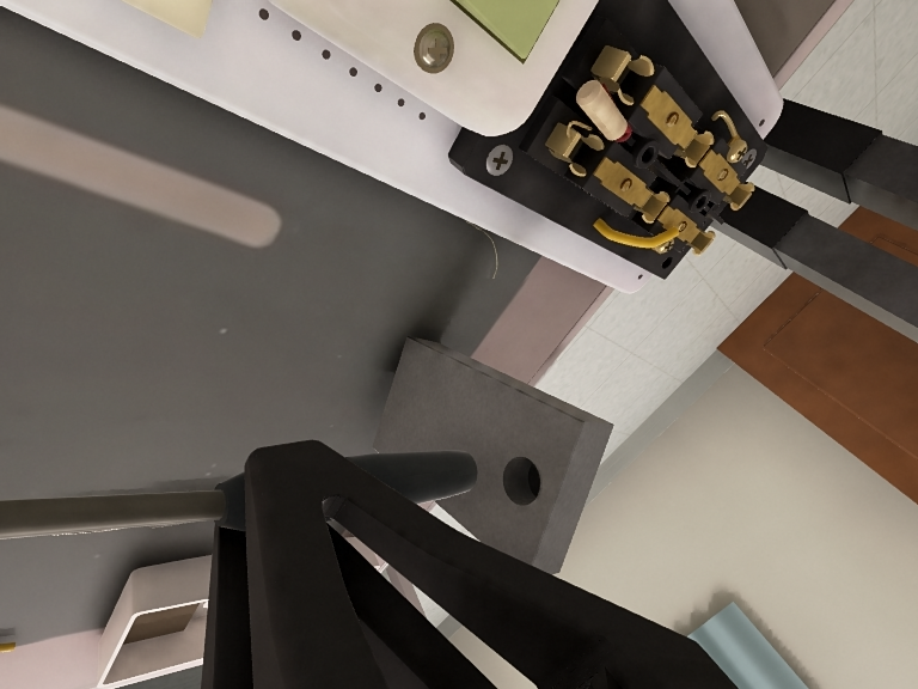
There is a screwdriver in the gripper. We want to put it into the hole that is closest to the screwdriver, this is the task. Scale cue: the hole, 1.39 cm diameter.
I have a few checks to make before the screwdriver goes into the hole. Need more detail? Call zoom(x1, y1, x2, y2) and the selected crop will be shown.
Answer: zoom(310, 370, 580, 640)
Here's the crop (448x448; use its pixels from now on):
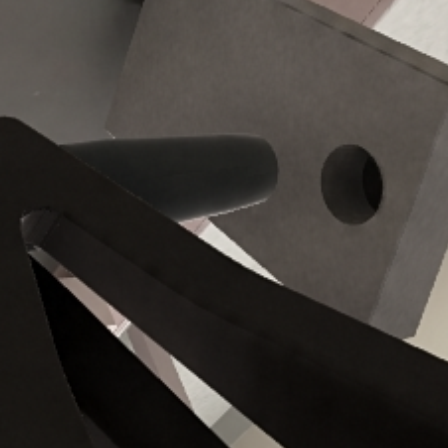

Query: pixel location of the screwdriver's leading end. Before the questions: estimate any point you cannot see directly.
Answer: (260,167)

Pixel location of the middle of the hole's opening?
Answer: (350,184)

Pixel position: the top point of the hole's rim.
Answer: (347,143)

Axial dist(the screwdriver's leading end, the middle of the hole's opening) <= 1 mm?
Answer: no

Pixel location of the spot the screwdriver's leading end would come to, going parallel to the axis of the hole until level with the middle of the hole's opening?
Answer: (340,165)

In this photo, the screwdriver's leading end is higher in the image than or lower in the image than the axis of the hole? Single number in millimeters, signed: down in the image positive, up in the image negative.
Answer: -3.3

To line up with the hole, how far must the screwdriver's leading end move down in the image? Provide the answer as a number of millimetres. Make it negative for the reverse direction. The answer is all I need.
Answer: 3.3

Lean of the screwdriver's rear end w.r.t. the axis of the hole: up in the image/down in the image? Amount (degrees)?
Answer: 3° down

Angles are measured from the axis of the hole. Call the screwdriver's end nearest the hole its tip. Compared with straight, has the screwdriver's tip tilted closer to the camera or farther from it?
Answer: Farther from the camera.

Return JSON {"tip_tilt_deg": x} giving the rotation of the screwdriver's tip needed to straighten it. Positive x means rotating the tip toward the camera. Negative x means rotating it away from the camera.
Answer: {"tip_tilt_deg": 3}

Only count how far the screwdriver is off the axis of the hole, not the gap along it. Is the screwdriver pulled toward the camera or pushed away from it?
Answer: pushed

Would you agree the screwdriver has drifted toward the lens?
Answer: No
